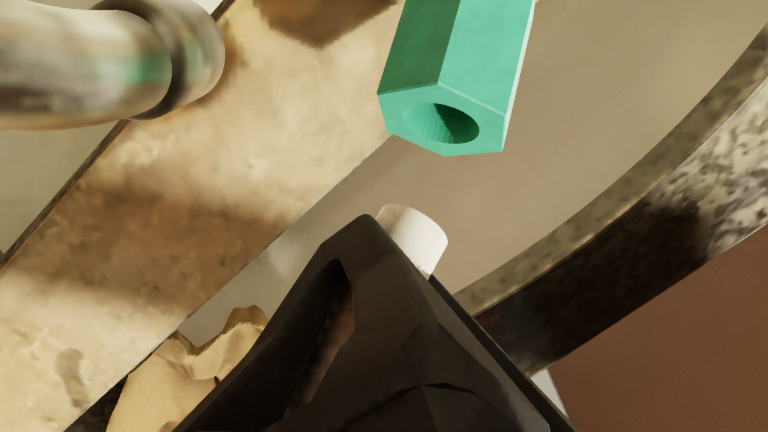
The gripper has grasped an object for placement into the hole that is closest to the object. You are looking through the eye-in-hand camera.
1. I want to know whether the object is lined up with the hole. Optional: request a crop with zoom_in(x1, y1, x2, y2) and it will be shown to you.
zoom_in(240, 52, 620, 432)
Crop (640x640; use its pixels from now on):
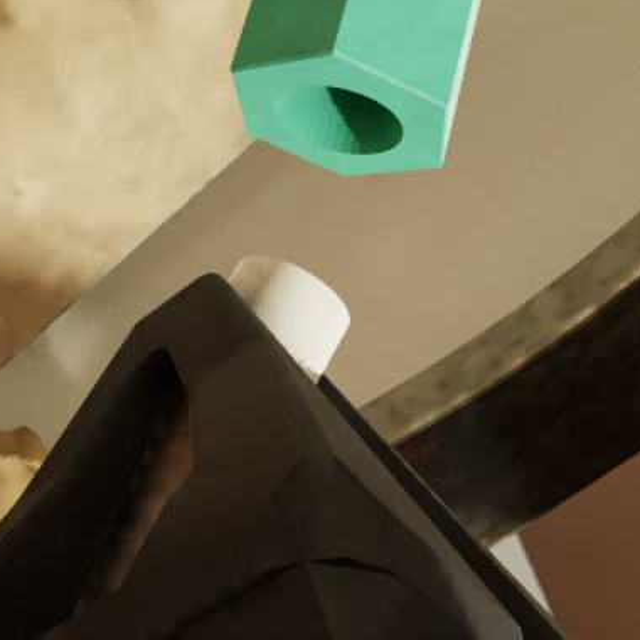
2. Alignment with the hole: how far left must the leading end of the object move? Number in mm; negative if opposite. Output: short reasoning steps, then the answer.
Leading end at (293,295), hole at (338,121)
Gap along the axis ≈ 27.0 mm
Pushed straight in, it lands at (340,121)
Its miss has a component of 1.2 px right
Scale that way ≈ 7.01 px/mm
Offset = 1.2 / 7.01 = 0.2 mm
Answer: 0.2
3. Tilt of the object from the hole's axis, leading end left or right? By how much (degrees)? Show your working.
Leading end at (293,295)
20 mm back along its center line: (220,419)
If it were straight, that would be at (254,438)
The difference has a component of 37.7 px left
At about 7.86 px/mm, that's 37.7 / 7.86 = 4.8 mm
Its tail end leans asin(4.8 / 20) = 14° that way, so its leading end points right
Answer: Right, 14 degrees
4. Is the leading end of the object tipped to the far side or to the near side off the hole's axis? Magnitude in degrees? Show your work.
If it were straight, the object would be seen about 72° from end-on
It's seen about 66° from end-on
Its tail end leans 72 - 66 = 6° to the near side, so its leading end points to the far side
Answer: Far side, 6 degrees
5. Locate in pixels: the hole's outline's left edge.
(275,105)
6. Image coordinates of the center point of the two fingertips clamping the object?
(228,346)
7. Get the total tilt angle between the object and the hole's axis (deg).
15 degrees
